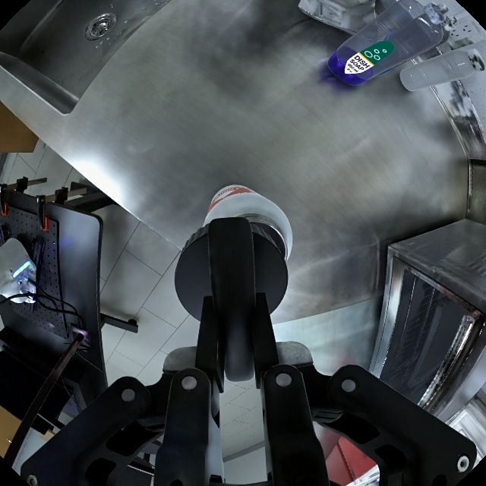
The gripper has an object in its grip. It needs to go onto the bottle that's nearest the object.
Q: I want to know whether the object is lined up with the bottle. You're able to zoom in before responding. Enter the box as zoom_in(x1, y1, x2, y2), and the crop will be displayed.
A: zoom_in(100, 170, 330, 400)
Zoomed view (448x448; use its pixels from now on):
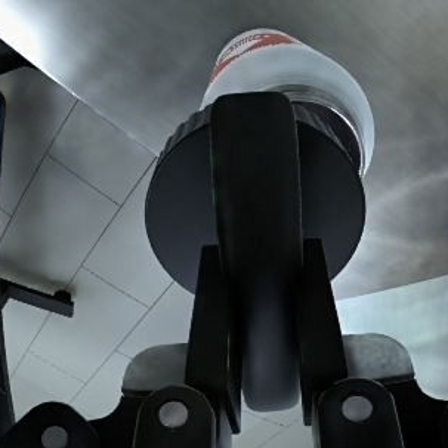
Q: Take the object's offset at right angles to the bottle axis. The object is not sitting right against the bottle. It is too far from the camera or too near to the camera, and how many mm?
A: Too near to the camera, by 6.9 mm.
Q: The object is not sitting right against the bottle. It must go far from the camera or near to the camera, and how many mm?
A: Far from the camera, by 6.9 mm.
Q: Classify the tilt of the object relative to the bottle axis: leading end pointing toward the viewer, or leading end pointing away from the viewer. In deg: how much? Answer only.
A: 0 deg
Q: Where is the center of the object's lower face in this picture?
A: [253, 192]
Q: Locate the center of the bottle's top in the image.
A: [296, 166]
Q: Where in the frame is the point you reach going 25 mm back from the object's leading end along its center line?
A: [256, 229]
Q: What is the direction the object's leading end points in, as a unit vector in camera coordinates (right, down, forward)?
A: [-0.09, -0.31, 0.95]
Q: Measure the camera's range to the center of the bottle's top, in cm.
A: 18.0 cm
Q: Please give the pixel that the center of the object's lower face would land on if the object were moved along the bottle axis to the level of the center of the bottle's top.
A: [250, 161]
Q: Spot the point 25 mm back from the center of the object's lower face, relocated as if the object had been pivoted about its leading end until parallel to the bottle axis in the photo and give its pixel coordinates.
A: [256, 228]
